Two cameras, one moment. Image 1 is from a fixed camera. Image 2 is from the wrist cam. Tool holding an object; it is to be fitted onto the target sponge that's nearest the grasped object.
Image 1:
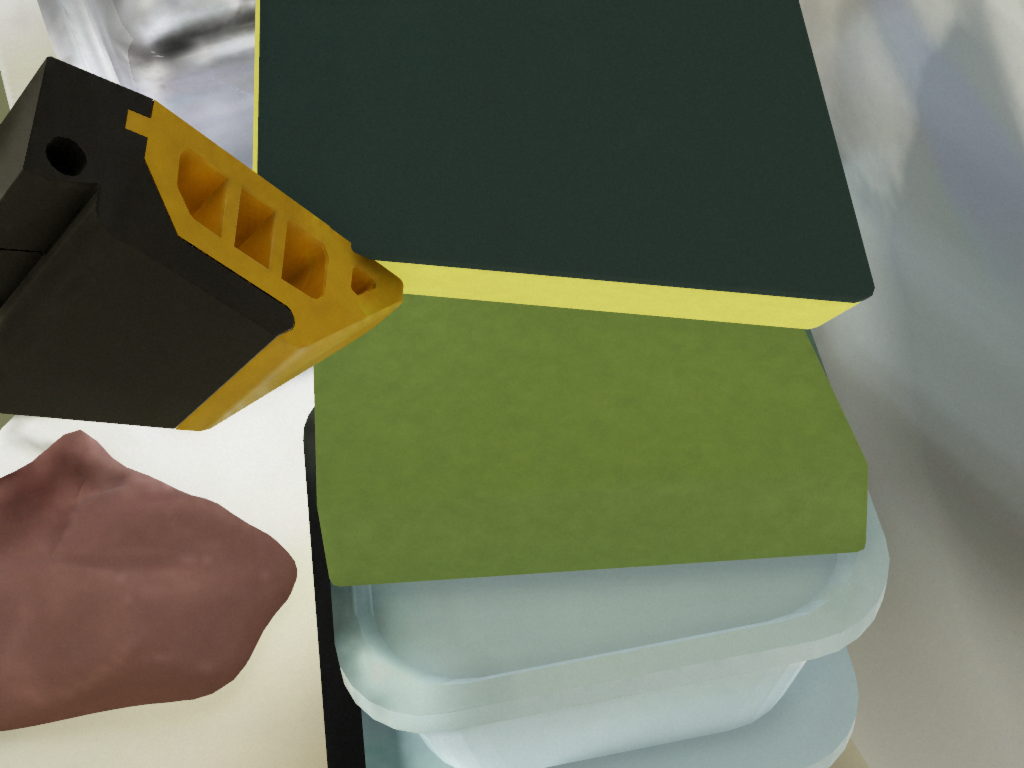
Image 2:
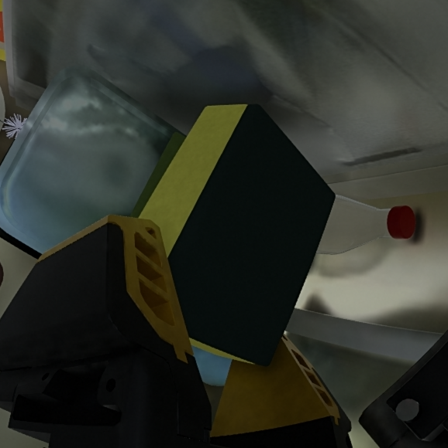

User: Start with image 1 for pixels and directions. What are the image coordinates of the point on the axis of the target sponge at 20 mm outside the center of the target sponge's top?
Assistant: (561, 293)
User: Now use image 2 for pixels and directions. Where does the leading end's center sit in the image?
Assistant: (217, 234)
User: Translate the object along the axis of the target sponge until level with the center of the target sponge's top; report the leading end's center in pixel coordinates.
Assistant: (176, 231)
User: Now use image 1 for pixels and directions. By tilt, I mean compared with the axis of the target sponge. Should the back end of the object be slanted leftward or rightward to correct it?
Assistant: It should be slanted leftward.
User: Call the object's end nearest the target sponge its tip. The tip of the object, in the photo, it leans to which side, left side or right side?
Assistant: left
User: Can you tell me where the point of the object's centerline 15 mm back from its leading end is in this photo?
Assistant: (531, 102)
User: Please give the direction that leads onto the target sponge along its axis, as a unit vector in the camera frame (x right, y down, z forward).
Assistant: [0.05, 0.68, 0.74]
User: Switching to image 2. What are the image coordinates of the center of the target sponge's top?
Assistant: (193, 232)
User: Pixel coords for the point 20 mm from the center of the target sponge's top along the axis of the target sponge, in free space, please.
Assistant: (209, 233)
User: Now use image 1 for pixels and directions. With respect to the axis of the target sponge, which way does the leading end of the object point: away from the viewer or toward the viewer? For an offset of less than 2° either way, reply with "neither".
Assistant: away
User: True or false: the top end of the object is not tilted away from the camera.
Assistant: True
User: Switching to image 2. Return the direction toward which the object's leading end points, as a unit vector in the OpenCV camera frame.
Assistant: [-0.74, 0.13, 0.66]
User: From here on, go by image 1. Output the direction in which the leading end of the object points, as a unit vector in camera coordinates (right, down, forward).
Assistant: [-0.08, 0.50, 0.86]
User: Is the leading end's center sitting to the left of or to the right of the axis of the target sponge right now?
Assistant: left
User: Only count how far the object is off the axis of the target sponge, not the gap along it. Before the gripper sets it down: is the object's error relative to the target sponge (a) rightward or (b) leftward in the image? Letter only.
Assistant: b
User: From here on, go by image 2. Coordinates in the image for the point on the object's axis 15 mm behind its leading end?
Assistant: (241, 235)
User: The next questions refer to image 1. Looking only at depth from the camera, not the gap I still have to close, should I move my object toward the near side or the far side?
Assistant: Toward the near side.
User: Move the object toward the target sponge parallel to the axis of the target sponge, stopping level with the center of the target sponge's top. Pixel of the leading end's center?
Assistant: (535, 332)
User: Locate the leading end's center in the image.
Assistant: (524, 153)
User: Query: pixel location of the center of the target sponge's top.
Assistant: (564, 362)
